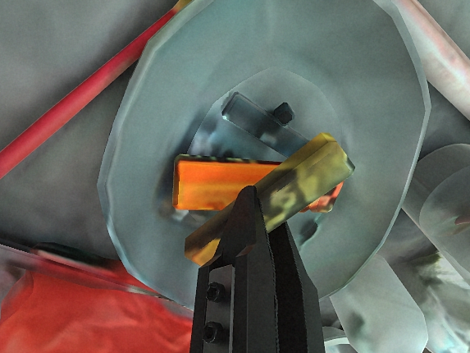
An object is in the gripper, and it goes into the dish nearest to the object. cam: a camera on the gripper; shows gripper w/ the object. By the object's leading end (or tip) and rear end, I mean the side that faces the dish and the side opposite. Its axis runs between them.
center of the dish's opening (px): (275, 207)
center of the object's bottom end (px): (260, 203)
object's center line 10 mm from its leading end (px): (264, 219)
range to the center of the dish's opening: 12.3 cm
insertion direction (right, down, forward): [-0.15, -0.58, 0.80]
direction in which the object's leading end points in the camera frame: [-0.13, -0.60, 0.79]
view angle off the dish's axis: 40°
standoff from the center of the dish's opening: 3 mm
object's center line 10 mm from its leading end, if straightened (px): (265, 218)
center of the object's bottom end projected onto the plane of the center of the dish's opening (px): (259, 199)

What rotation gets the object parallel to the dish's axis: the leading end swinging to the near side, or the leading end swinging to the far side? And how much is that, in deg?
far side, 1°

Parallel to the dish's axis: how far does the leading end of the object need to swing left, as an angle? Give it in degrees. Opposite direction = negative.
1

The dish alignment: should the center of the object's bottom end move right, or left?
right

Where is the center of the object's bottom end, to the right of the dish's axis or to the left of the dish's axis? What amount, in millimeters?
left, 5 mm

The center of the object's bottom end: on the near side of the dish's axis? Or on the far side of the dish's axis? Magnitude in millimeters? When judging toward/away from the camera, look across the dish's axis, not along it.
near side, 7 mm

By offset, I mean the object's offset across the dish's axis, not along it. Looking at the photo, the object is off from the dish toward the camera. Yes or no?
Yes
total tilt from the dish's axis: 2°
